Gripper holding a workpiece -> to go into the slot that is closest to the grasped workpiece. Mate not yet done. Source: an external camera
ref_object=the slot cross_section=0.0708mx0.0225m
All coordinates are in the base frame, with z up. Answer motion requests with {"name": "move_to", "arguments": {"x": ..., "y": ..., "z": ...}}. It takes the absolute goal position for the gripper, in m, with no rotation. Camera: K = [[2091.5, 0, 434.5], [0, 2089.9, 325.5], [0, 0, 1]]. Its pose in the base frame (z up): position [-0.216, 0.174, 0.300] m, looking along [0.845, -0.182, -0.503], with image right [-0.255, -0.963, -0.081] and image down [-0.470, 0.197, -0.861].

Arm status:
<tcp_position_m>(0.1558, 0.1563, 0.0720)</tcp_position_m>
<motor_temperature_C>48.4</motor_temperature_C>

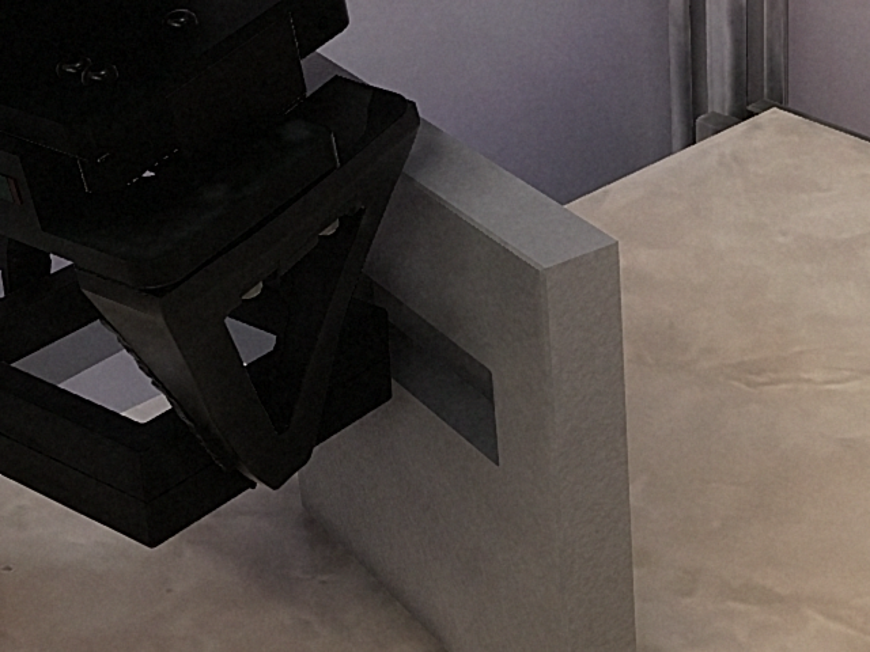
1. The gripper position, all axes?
(0.1558, 0.1563, 0.0720)

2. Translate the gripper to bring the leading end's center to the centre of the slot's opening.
{"name": "move_to", "arguments": {"x": 0.1280, "y": 0.1329, "z": 0.0721}}
